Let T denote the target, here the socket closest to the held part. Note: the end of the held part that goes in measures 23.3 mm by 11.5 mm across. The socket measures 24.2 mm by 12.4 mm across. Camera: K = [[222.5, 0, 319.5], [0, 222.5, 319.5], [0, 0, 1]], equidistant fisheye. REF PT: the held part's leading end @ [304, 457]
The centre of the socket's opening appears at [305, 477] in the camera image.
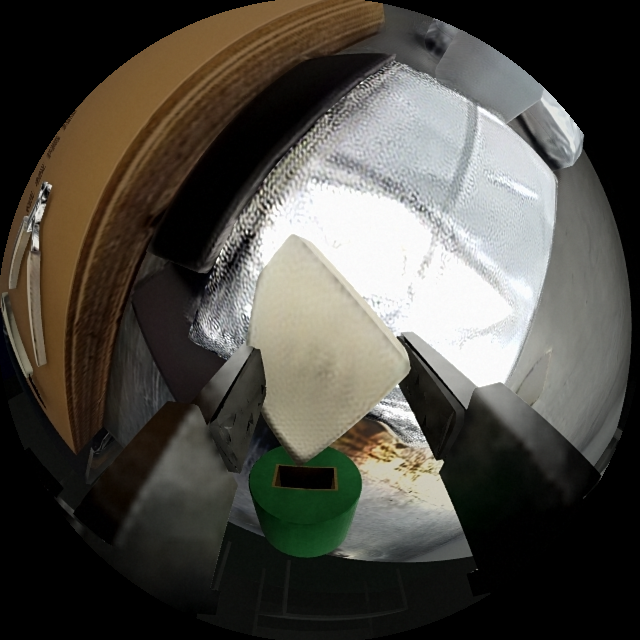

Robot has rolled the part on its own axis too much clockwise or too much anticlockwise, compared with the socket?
clockwise
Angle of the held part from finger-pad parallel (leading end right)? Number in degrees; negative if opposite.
-5
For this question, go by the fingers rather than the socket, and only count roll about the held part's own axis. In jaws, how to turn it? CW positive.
-18°
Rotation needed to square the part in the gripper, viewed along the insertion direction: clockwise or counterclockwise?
Counterclockwise
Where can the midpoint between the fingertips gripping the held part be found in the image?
[331, 359]
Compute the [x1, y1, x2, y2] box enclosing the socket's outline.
[274, 465, 335, 489]
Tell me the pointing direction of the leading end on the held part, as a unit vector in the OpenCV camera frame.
[-0.04, 0.98, 0.18]
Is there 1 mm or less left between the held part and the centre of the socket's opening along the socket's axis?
No
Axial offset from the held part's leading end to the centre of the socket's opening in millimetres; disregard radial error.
13.4 mm
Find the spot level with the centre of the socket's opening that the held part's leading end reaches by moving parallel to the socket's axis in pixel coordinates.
[304, 477]
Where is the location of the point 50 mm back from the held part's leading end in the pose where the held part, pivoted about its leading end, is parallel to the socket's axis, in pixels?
[306, 331]
